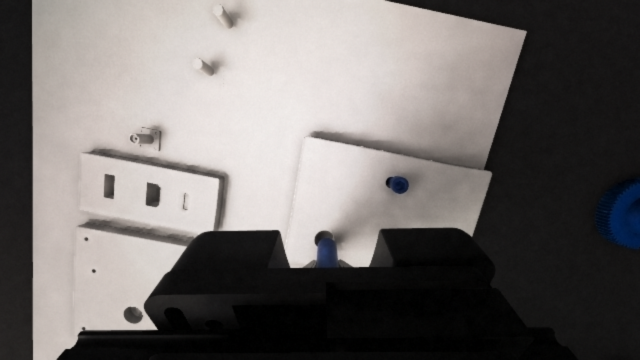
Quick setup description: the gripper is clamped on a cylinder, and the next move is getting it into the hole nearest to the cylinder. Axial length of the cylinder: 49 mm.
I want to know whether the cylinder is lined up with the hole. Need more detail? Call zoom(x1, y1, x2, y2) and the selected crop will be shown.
zoom(270, 200, 370, 300)
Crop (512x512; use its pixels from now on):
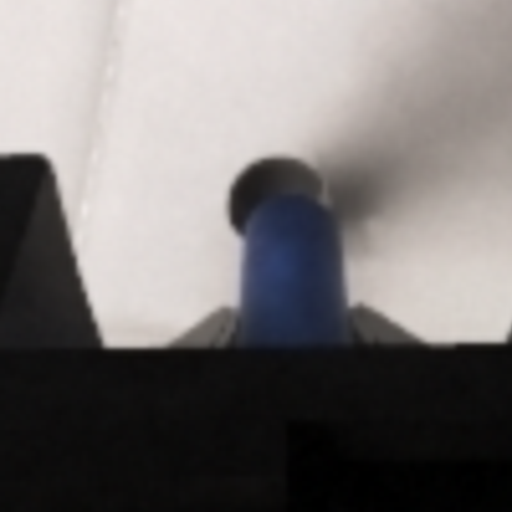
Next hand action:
Move the cylinder 2 mm left and 4 mm closer to the camera. Then slide it straight in.
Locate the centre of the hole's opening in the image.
(278, 206)
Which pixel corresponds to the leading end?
(292, 238)
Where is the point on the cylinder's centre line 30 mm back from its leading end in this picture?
(294, 341)
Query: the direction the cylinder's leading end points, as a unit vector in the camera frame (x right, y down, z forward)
[0.02, -0.17, 0.99]
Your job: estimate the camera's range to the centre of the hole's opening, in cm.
19.3 cm
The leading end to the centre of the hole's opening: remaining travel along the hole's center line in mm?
3 mm
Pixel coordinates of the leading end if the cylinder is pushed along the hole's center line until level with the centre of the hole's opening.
(292, 229)
